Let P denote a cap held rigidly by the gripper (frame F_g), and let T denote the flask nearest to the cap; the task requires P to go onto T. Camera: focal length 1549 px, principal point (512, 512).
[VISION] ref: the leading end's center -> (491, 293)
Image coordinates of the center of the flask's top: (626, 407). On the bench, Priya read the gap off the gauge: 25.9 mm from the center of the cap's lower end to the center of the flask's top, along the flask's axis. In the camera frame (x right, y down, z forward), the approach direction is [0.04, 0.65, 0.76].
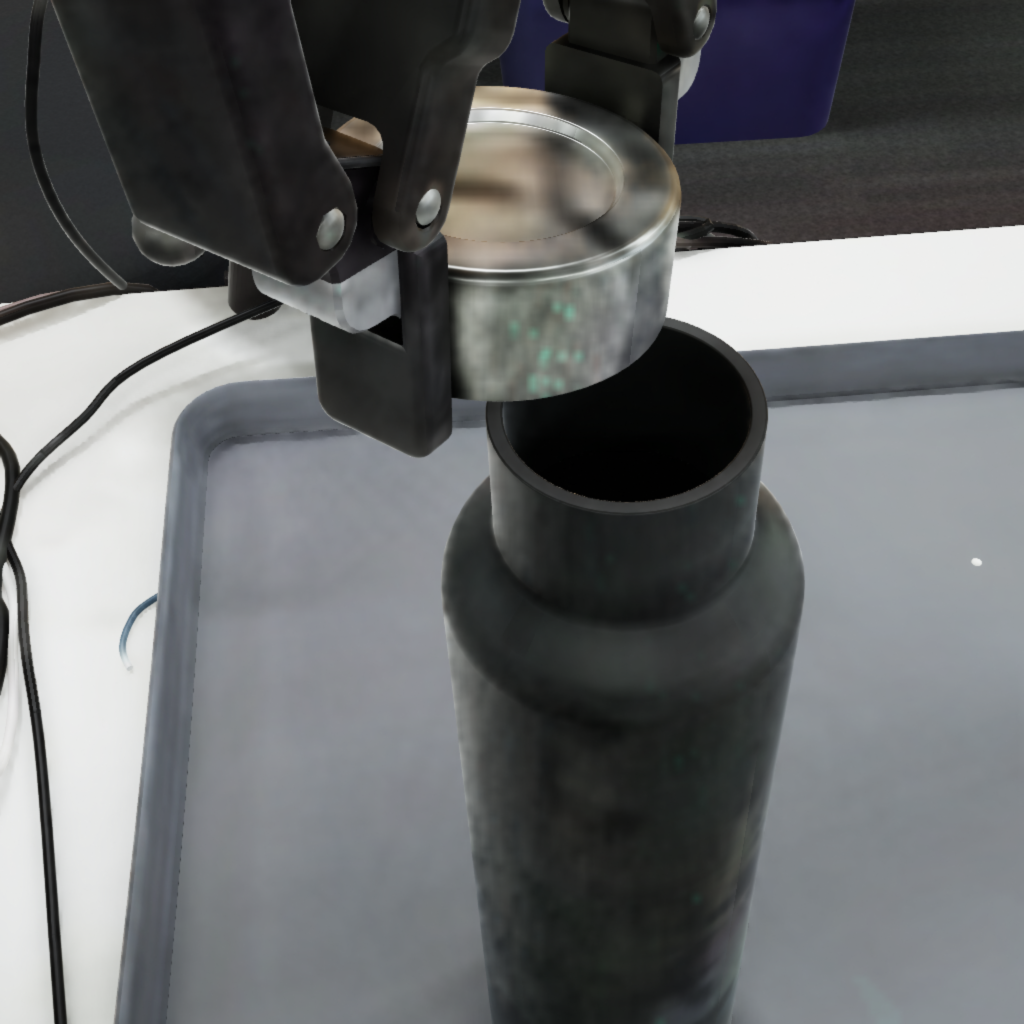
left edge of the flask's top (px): (483, 410)
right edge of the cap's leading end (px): (666, 300)
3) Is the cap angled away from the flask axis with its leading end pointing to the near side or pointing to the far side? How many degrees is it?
near side, 7°
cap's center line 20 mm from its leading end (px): (495, 186)
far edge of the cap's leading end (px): (493, 200)
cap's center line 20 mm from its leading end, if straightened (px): (484, 195)
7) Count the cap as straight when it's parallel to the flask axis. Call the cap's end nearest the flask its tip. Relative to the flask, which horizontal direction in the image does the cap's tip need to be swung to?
Right
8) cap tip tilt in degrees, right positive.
-4
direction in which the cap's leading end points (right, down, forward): [-0.04, 0.73, 0.68]
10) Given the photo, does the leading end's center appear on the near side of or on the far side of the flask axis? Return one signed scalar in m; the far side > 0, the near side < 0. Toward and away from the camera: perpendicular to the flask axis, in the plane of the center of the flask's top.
0.001
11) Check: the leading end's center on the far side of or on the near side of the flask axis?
far side
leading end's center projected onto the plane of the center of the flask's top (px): (498, 405)
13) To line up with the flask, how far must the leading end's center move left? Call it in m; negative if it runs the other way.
-0.022
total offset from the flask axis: 0.022 m
